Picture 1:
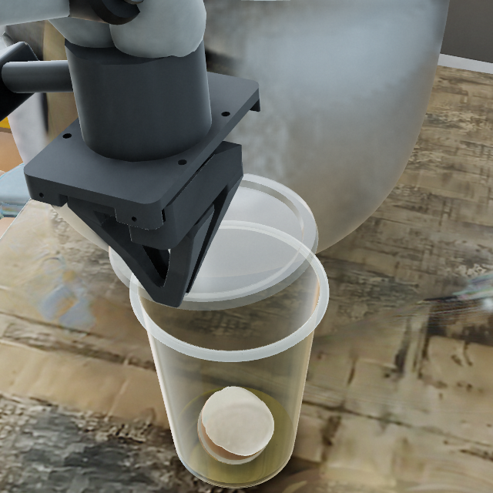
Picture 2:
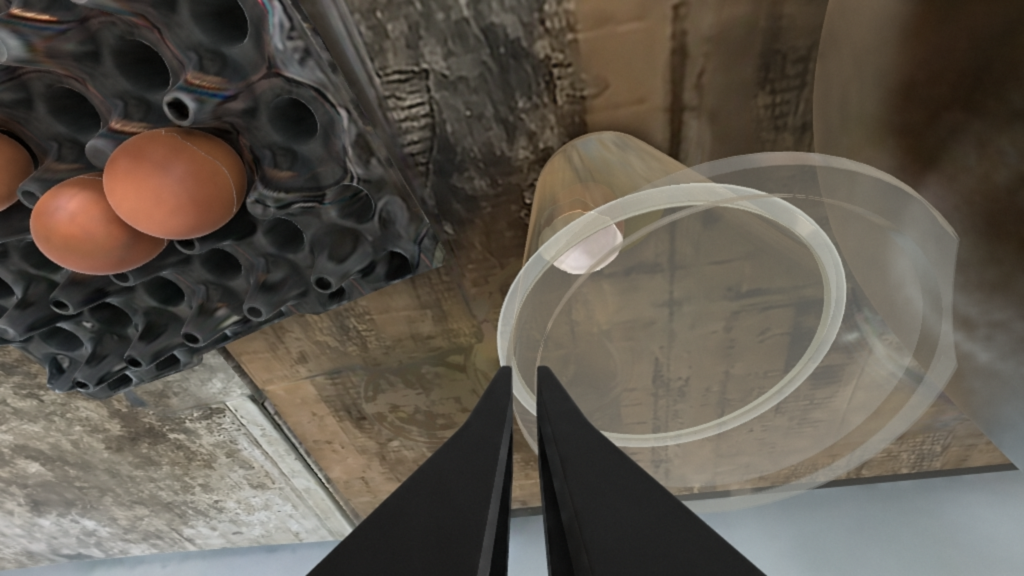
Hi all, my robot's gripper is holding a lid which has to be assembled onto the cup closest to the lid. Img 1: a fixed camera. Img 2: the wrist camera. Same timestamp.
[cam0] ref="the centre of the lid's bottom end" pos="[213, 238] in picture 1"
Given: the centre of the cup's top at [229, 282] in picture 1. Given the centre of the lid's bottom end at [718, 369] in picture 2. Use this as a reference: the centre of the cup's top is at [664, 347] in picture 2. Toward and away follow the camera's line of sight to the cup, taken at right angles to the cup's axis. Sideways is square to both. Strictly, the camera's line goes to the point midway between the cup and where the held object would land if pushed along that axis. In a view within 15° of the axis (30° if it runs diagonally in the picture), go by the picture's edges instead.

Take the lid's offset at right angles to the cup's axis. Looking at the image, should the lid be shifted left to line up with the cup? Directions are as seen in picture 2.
Yes

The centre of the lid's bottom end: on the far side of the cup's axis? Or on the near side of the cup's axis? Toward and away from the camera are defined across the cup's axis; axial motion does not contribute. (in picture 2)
near side

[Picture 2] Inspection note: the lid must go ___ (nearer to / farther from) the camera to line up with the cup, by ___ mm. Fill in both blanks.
Farther from, 8 mm

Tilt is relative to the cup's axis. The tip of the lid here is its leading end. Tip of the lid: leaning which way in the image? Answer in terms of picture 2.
Left

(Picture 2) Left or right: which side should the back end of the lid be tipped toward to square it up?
Left

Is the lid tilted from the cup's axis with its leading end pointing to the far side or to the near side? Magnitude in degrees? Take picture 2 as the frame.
5° to the far side

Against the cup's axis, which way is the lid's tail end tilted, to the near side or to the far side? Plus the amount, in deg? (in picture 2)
5° to the near side

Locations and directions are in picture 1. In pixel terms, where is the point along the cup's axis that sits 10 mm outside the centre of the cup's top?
[229, 269]

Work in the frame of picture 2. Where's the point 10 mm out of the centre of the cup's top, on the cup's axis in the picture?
[674, 369]

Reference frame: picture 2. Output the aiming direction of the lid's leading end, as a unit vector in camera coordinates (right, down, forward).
[0.01, -0.50, 0.87]

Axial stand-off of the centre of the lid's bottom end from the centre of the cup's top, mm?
22 mm

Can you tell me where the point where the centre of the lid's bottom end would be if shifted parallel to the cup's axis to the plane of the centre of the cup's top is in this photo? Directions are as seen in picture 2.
[690, 316]

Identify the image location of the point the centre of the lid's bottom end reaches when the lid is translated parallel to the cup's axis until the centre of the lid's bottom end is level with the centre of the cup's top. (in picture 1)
[213, 269]
